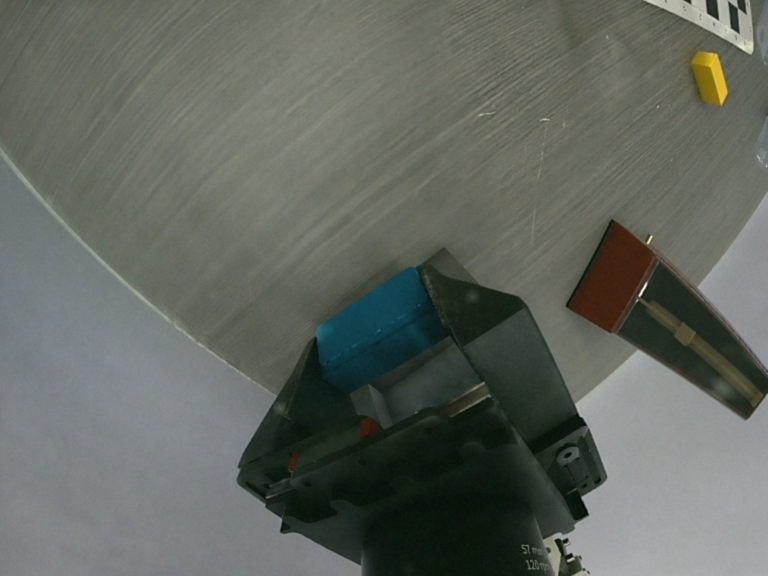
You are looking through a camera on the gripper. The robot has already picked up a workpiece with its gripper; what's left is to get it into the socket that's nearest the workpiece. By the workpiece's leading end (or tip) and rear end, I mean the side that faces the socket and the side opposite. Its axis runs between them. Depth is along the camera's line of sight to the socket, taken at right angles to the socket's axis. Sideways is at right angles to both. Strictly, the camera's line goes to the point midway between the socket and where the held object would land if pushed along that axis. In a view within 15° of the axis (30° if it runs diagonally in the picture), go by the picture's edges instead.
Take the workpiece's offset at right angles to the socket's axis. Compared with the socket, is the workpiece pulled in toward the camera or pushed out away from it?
Pushed out
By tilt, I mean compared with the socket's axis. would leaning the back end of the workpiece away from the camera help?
yes
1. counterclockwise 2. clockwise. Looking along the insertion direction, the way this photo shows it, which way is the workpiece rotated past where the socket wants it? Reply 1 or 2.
2
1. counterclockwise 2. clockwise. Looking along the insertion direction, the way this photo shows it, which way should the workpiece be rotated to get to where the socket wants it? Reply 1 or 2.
1
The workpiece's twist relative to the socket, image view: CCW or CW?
CW
